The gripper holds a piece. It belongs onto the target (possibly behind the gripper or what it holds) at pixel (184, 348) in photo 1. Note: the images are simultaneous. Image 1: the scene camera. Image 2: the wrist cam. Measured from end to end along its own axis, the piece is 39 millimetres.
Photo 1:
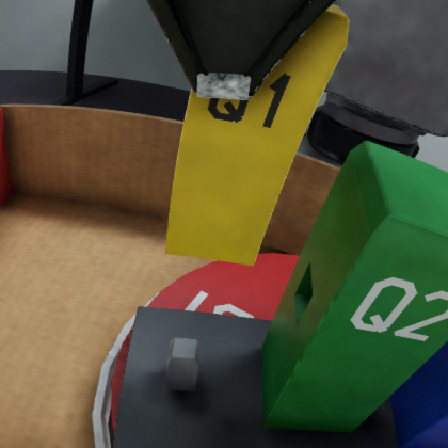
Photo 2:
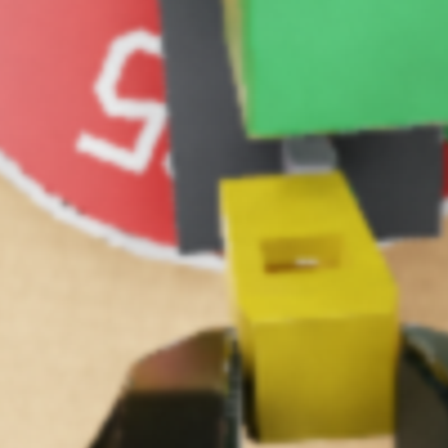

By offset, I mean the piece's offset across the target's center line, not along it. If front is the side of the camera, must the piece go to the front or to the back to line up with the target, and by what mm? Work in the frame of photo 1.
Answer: To the front, 6.4 mm.
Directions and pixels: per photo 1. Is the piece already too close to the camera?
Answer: No
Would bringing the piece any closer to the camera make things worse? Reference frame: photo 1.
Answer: No
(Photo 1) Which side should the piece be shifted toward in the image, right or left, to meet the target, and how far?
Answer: Left, 2.4 mm
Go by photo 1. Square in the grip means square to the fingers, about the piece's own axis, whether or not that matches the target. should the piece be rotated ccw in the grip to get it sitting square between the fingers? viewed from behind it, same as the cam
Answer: no
